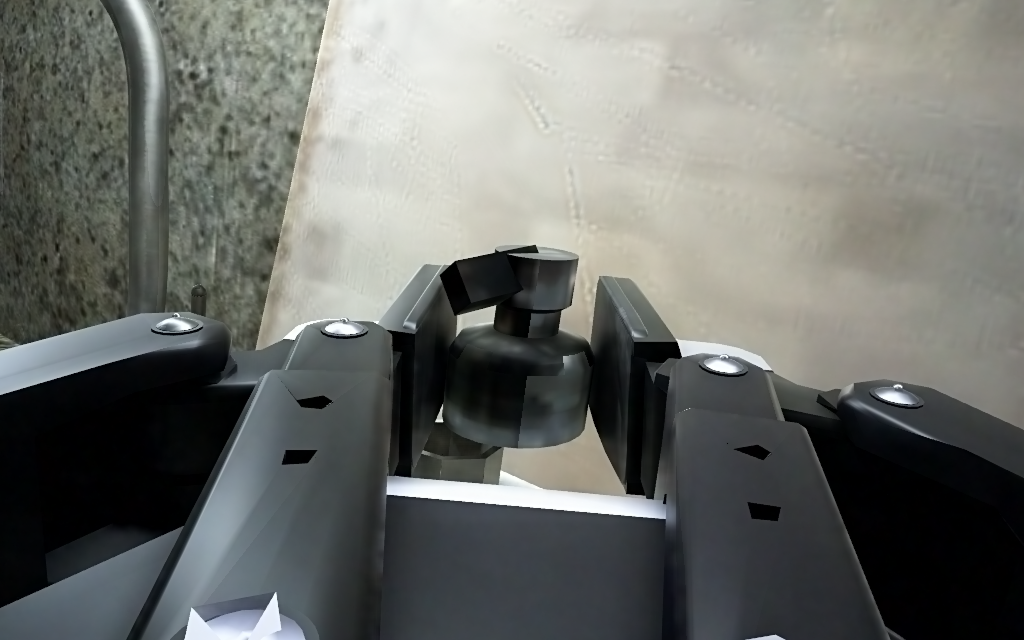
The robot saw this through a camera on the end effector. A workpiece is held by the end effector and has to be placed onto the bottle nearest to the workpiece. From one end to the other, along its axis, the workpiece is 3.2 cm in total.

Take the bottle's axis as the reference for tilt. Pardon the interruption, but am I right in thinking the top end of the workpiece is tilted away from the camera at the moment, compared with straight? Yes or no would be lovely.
No
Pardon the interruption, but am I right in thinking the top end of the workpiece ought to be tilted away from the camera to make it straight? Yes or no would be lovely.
Yes
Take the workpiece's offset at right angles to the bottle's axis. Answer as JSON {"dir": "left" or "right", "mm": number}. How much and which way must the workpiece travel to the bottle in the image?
{"dir": "left", "mm": 11}
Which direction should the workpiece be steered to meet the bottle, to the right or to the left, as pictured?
It should be steered to the left.
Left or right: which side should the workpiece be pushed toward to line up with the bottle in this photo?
left
